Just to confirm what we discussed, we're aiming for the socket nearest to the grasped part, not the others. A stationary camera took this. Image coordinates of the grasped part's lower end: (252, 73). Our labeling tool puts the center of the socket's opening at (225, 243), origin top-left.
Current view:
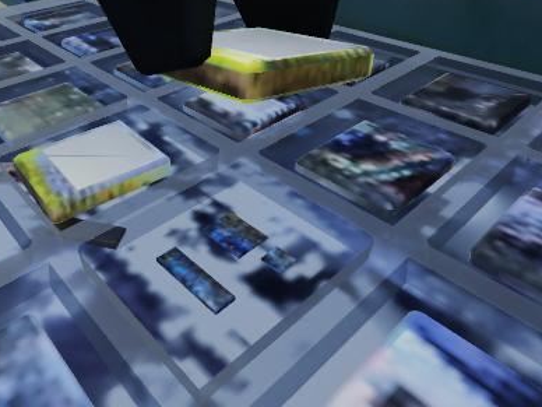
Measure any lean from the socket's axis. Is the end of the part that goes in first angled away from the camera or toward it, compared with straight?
toward
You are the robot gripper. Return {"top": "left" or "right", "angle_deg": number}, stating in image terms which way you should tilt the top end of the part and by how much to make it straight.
{"top": "left", "angle_deg": 3}
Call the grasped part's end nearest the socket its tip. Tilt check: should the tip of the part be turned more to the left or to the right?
right
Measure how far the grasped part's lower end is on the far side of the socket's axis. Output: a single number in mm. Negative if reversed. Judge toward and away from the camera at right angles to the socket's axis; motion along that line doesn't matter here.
+2.8
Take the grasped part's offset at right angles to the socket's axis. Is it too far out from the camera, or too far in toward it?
Too far out from the camera, 2.8 mm.
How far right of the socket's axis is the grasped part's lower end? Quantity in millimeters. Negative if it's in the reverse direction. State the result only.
+4.1
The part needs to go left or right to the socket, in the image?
Left
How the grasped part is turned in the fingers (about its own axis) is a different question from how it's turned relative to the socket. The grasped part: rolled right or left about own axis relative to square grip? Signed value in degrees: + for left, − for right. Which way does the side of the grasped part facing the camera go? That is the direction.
+1
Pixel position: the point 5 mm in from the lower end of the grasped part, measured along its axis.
(255, 44)
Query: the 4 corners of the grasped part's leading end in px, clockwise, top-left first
(131, 67), (257, 51), (374, 78), (245, 107)
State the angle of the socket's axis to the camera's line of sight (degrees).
48
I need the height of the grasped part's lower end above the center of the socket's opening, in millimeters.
35.0
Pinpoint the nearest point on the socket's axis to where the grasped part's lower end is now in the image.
(227, 78)
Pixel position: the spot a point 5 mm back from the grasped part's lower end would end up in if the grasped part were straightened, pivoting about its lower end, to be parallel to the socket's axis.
(253, 45)
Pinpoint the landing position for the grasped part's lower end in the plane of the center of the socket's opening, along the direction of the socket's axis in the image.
(247, 235)
